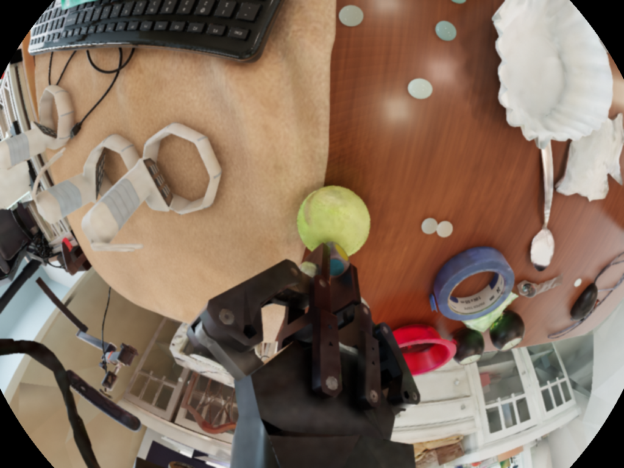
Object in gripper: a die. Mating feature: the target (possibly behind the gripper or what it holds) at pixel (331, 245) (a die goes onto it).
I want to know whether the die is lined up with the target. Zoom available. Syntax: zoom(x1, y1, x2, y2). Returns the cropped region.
zoom(280, 190, 380, 290)
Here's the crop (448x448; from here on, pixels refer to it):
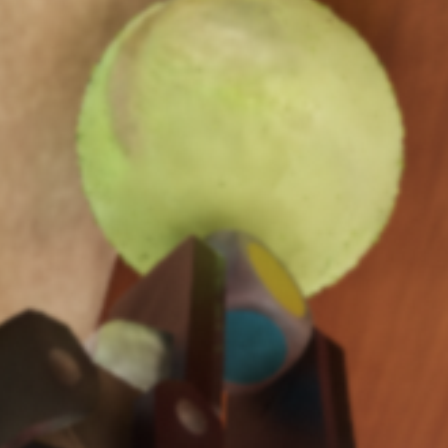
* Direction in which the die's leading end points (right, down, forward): [0.02, -0.50, 0.87]
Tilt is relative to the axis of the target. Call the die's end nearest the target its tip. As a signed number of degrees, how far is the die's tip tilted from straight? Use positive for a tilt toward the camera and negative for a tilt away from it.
-6°
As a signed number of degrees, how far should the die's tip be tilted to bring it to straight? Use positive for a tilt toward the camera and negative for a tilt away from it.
+6°
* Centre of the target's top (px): [229, 246]
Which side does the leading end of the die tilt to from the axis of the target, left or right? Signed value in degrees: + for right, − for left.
-5
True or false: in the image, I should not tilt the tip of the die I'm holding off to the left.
True
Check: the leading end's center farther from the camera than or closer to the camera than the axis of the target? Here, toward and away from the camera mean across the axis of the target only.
Farther
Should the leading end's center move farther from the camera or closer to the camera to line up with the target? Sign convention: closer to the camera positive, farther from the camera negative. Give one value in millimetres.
4.7
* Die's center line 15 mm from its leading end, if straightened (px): [224, 337]
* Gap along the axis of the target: 3.1 mm
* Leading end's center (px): [229, 279]
